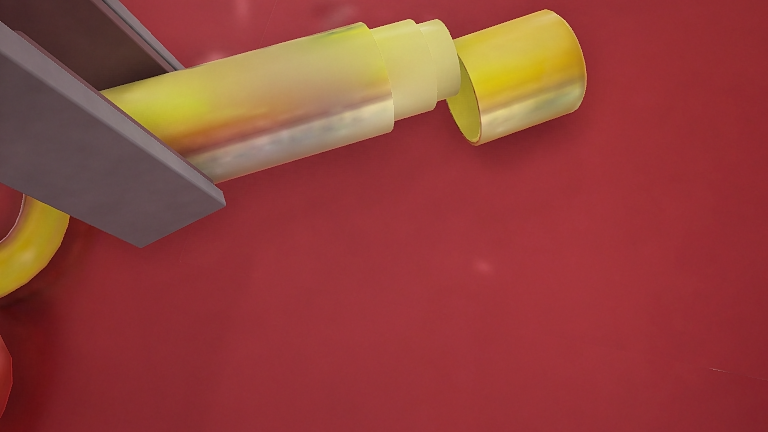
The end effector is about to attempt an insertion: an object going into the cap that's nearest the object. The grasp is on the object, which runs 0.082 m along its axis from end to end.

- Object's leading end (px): [444, 58]
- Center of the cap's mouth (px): [459, 94]
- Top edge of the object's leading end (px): [434, 19]
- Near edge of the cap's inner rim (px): [473, 91]
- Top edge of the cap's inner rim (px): [445, 48]
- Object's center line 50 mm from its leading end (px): [223, 120]
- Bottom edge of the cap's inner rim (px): [473, 139]
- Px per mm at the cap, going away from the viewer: 1.3
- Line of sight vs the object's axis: 72 degrees
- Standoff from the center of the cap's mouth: 1 mm
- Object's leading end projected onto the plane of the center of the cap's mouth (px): [450, 56]
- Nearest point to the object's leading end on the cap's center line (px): [454, 96]
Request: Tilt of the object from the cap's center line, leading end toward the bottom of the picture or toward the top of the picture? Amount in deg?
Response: Down, 2 degrees
